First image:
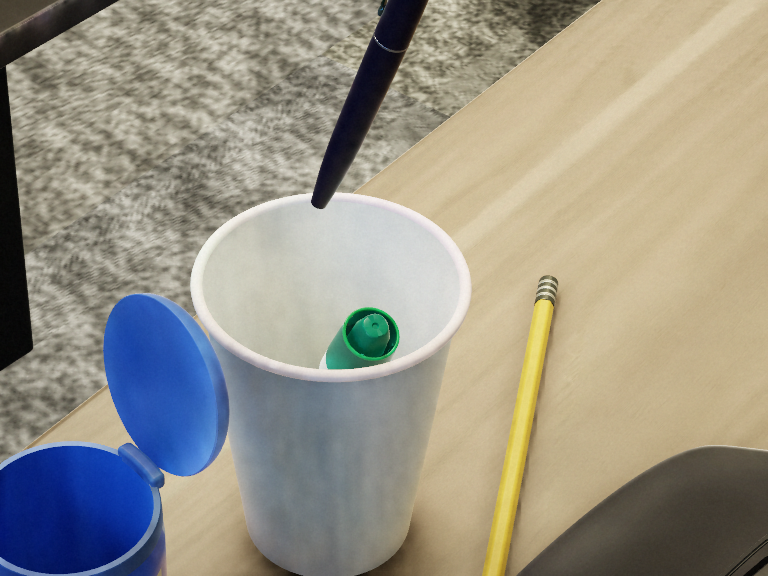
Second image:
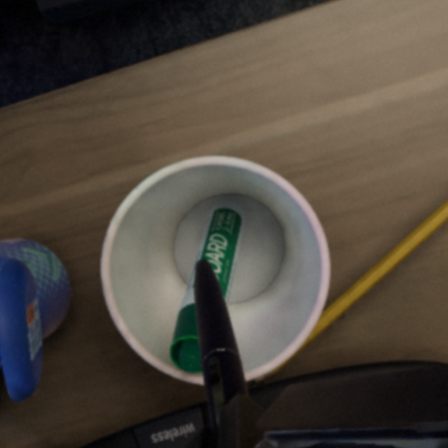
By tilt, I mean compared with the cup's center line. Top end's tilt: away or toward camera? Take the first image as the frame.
toward

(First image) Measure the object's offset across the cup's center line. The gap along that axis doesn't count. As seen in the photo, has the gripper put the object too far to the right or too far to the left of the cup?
It has put it too far to the left.

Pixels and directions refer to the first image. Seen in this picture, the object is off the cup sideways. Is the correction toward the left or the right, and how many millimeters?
Toward the right, 4.8 mm

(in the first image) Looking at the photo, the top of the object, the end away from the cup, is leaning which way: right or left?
right

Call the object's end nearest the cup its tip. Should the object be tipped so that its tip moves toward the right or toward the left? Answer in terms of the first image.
Its tip should move toward the right.

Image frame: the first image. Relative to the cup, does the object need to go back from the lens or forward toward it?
Forward toward the lens, 3.8 mm.
